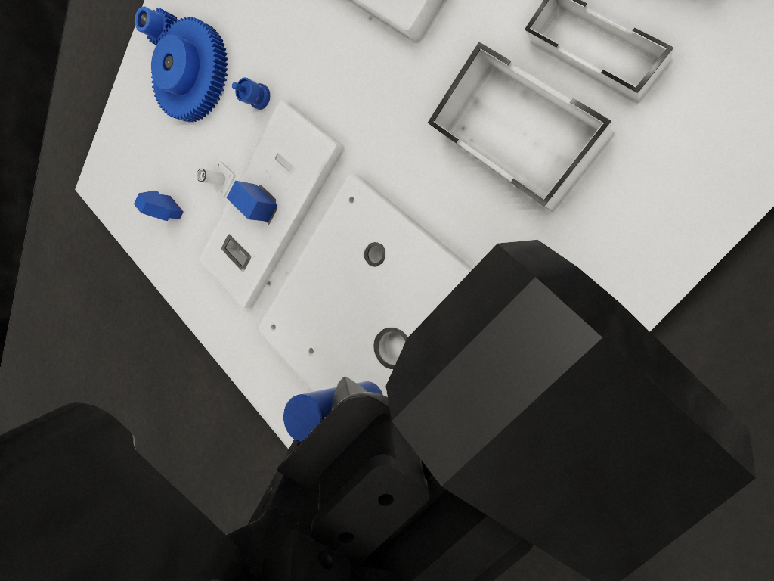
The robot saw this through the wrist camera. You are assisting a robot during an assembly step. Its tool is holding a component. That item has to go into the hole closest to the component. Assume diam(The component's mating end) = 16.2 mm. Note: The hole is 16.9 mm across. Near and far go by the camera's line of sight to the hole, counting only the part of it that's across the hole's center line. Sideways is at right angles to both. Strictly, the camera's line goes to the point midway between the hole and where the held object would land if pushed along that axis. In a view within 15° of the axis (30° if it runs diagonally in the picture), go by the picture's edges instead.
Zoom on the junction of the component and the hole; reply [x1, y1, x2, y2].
[270, 270, 480, 480]
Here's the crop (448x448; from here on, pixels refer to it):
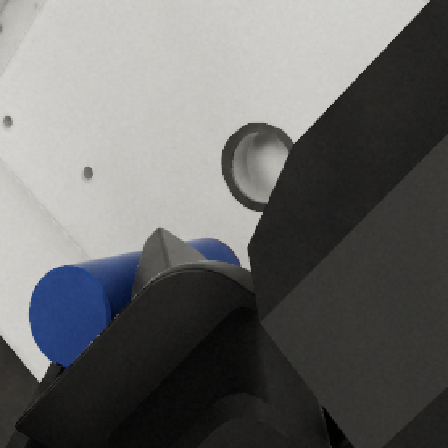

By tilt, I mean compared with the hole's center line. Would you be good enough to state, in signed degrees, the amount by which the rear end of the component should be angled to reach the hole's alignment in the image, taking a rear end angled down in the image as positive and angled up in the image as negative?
+5°

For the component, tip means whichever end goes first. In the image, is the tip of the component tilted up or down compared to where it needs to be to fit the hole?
down

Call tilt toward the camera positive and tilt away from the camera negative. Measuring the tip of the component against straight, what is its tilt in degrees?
-6°

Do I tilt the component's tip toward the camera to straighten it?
Yes.

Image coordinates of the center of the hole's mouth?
(261, 167)

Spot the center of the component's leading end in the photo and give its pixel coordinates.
(209, 277)

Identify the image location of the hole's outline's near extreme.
(290, 154)

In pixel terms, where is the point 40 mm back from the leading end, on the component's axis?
(99, 308)

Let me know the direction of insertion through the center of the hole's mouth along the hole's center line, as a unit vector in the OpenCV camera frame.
[0.48, -0.05, 0.87]

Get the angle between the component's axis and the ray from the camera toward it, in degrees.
29°

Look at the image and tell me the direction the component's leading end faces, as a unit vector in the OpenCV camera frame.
[0.43, 0.08, 0.90]

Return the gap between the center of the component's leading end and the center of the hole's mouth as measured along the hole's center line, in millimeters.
36.3 mm

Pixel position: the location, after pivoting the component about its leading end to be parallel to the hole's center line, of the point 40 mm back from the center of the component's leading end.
(87, 337)

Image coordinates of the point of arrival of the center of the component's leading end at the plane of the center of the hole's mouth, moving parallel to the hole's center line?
(287, 237)

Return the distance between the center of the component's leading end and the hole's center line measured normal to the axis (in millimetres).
17.7 mm
